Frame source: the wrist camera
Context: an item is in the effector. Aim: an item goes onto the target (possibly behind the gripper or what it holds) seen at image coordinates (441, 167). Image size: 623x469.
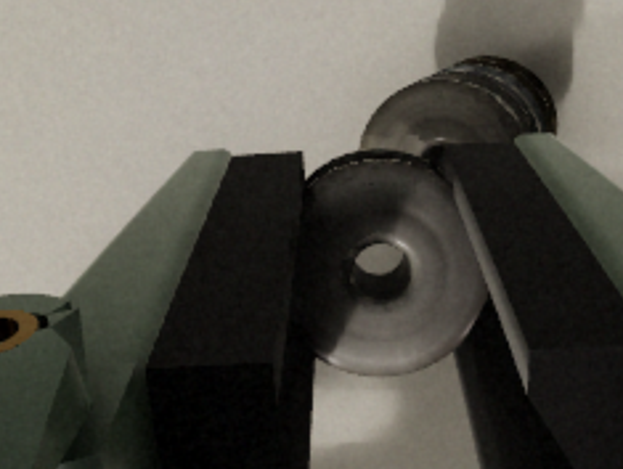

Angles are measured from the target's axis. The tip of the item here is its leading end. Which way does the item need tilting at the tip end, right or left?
Right

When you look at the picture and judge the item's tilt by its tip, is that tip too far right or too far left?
The tip is too far left.

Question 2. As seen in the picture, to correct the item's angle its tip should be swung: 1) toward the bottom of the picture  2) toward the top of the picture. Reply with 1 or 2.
2

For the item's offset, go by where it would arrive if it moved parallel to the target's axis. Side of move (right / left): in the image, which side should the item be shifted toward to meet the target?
Right

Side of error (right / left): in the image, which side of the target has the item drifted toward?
Left

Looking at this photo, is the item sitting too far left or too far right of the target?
It's sitting too far left.

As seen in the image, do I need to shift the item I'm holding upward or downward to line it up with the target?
upward
